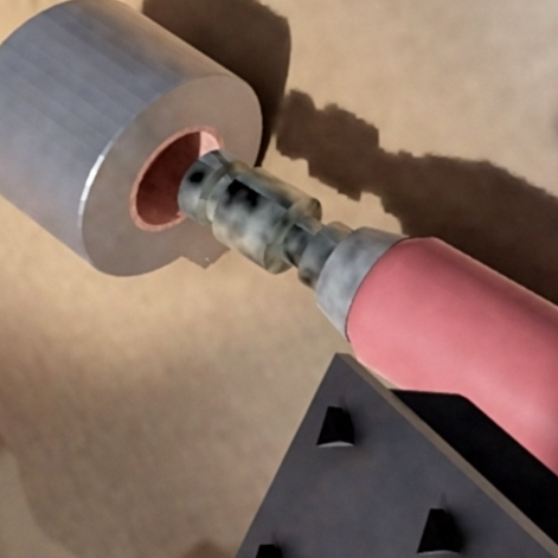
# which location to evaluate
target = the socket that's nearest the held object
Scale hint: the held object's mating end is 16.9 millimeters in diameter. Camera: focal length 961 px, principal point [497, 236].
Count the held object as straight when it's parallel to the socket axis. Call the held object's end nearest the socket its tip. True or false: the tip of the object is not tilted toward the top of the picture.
True
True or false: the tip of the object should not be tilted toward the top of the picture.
False
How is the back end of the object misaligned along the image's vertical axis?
Tilted up
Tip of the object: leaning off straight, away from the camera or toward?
Away
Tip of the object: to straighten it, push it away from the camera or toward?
Toward
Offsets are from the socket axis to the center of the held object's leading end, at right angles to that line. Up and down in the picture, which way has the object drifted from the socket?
Up
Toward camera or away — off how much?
4.3 mm toward the camera.
